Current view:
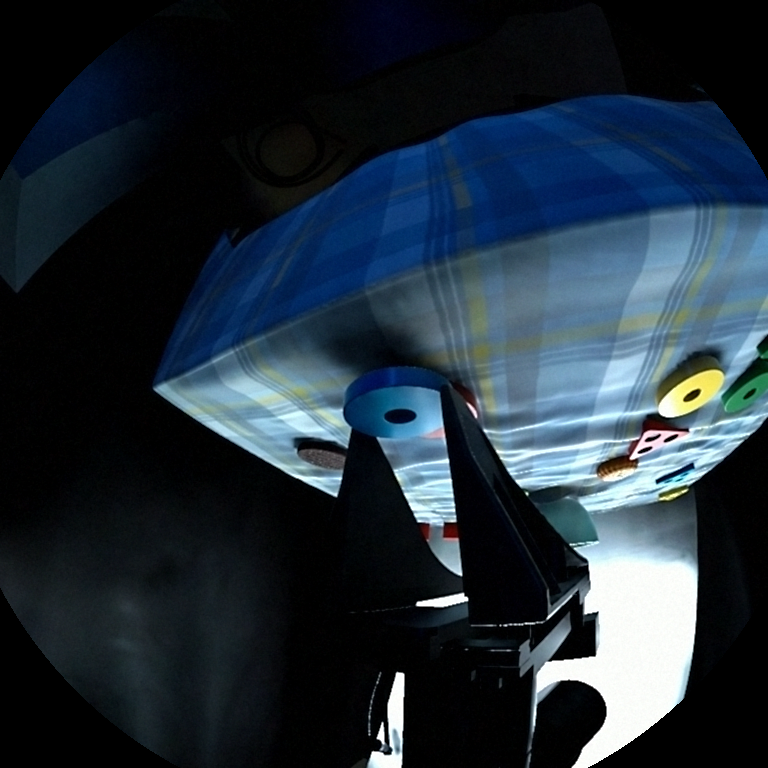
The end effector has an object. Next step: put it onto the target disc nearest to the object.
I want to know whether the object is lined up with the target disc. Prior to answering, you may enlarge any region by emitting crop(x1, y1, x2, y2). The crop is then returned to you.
crop(240, 230, 520, 510)
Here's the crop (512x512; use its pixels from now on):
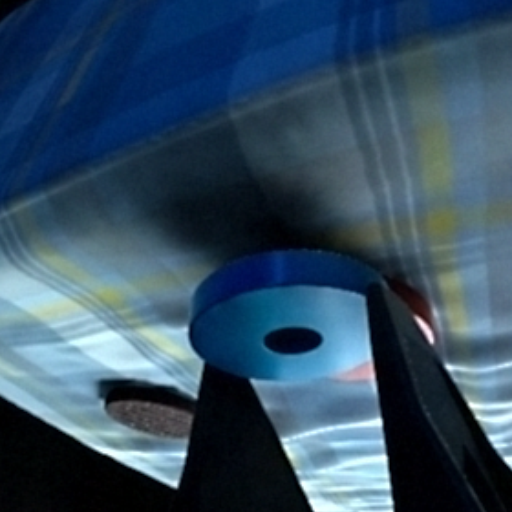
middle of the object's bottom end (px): [290, 309]
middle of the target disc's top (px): [348, 344]
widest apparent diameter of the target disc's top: 173 px
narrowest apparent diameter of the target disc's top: 83 px
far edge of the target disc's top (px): [342, 380]
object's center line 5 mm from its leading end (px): [291, 328]
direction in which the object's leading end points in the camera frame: [-0.02, -0.83, 0.55]
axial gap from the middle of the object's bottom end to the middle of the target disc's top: 4.0 mm
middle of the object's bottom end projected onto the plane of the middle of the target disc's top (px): [292, 294]
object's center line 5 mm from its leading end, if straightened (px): [288, 328]
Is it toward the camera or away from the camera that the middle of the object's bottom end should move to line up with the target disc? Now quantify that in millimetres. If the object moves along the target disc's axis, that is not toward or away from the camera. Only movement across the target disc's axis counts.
away, 22.2 mm
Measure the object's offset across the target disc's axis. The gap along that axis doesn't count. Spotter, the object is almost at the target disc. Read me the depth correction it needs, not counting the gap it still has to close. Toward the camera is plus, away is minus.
-22.2 mm
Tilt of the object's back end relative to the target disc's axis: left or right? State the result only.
right
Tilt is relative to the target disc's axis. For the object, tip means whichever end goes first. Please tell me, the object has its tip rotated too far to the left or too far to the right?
Too far to the left.
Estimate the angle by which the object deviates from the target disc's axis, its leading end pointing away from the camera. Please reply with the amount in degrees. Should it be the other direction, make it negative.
-1
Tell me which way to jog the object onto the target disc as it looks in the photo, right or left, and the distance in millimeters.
Right, 14.4 millimeters
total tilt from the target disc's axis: 8°
